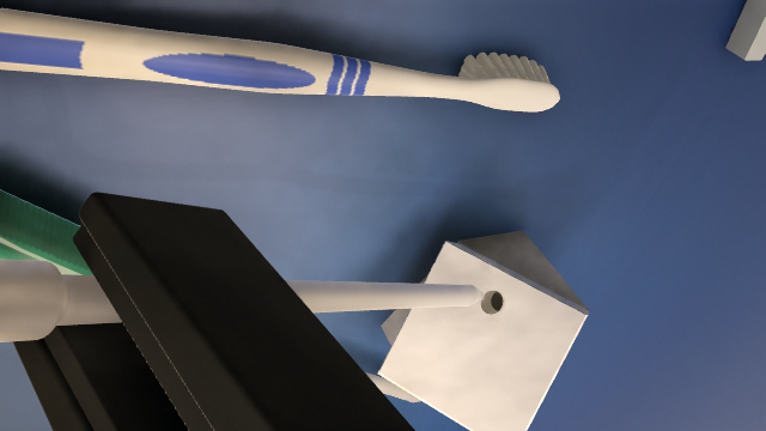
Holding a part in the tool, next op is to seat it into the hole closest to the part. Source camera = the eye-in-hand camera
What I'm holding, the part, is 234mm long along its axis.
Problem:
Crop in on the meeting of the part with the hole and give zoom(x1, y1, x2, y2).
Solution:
zoom(410, 210, 530, 330)
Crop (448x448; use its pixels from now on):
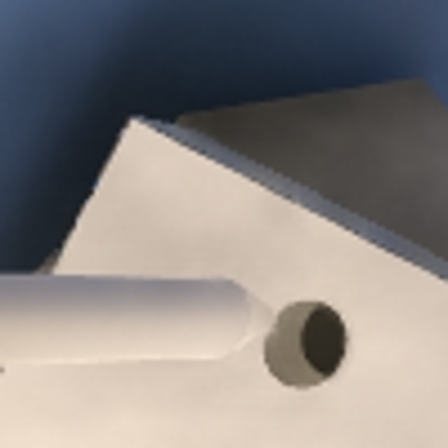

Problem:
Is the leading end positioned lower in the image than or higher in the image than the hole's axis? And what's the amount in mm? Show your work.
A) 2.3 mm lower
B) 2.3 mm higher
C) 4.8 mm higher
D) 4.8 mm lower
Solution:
Leading end at (264, 317), hole at (304, 344)
Gap along the axis ≈ 6.8 mm
Pushed straight in, it lands at (278, 315)
Its miss has a component of 28.3 px up in the image
Scale that way ≈ 12.27 px/mm
Offset = 28.3 / 12.27 = 2.3 mm
Answer: B

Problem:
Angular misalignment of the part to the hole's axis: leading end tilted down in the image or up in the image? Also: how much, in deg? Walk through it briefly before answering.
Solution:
Leading end at (264, 317)
30 mm back along its center line: (101, 317)
If it were straight, that would be at (188, 328)
The difference has a component of 9.9 px up in the image
At about 14.58 px/mm, that's 9.9 / 14.58 = 0.7 mm
Its back end leans asin(0.7 / 30) = 1° that way, so its leading end points down in the image
Answer: Down, 1°

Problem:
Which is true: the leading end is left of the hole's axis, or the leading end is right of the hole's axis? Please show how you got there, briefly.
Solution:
Leading end at (264, 317), hole at (304, 344)
Gap along the axis ≈ 6.8 mm
Pushed straight in, it lands at (278, 315)
Its miss has a component of 25.8 px left
Scale that way ≈ 12.29 px/mm
Offset = 25.8 / 12.29 = 2.1 mm
Answer: Left

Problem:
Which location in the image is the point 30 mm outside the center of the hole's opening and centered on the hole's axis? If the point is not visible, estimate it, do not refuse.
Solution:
(237, 358)

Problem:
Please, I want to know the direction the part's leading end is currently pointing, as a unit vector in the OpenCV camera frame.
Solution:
[0.50, 0.10, 0.86]

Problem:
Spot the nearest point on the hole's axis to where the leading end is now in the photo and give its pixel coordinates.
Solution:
(291, 347)

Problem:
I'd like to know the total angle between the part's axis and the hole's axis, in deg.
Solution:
12°
